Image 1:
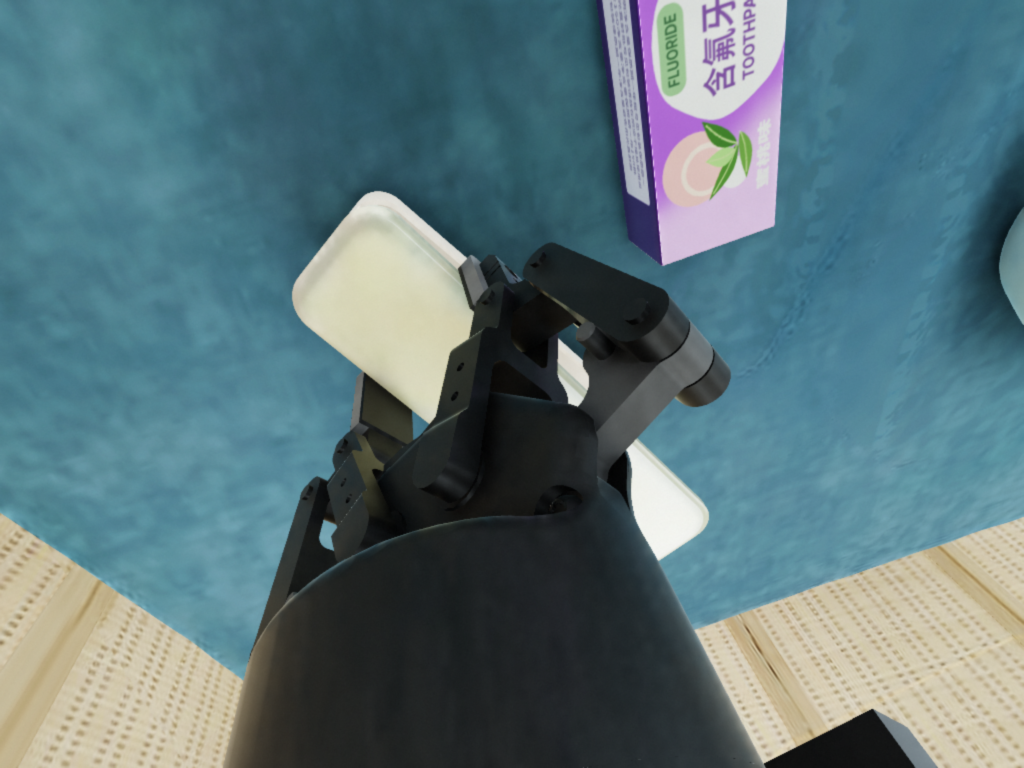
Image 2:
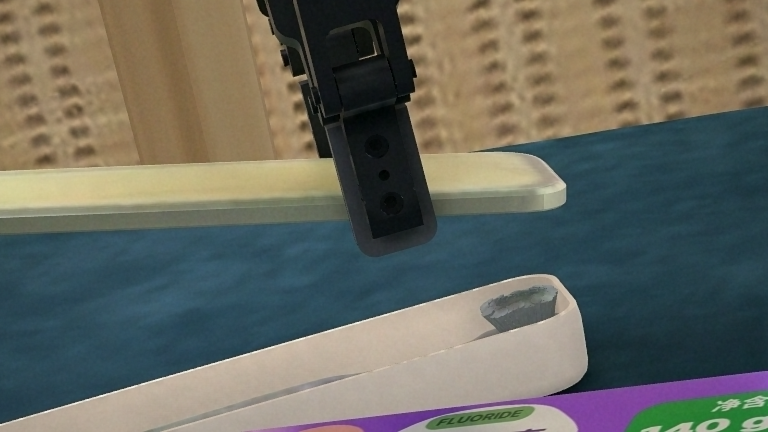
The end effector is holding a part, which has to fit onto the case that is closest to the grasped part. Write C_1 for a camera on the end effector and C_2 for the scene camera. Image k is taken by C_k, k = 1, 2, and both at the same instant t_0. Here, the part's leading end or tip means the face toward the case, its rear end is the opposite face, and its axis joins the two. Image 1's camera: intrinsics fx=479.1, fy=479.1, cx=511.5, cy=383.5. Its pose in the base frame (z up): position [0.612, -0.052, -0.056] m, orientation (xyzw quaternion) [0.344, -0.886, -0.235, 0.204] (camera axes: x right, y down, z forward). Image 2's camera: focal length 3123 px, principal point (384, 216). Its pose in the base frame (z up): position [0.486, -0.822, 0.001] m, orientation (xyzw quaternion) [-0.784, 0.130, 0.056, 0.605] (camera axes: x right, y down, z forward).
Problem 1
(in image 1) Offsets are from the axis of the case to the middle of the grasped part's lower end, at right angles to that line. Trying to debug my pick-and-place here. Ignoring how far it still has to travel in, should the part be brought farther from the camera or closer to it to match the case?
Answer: Farther

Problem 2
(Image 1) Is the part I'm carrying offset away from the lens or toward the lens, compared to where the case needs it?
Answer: It's offset toward the lens.

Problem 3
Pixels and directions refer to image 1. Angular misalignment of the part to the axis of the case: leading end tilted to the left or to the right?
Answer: right

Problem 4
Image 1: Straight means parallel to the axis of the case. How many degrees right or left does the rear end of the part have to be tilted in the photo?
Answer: 7° right.

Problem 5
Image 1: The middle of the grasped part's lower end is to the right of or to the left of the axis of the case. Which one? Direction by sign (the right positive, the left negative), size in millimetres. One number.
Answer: -0.2

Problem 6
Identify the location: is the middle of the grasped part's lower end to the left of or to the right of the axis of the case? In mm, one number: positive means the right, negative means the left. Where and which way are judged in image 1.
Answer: -0.2

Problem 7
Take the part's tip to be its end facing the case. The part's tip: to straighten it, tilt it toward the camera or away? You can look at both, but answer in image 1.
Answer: Toward, by 12°.
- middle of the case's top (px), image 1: (504, 360)
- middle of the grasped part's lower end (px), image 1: (524, 418)
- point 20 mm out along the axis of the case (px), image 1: (512, 382)
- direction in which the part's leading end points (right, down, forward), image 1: [-0.03, -0.42, 0.91]
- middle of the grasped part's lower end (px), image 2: (198, 204)
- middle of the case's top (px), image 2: (232, 384)
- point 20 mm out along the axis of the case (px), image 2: (214, 317)
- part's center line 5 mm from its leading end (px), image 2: (197, 186)
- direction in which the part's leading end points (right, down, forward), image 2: [0.01, 0.97, 0.23]
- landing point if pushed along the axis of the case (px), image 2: (247, 382)
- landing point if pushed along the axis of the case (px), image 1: (501, 353)
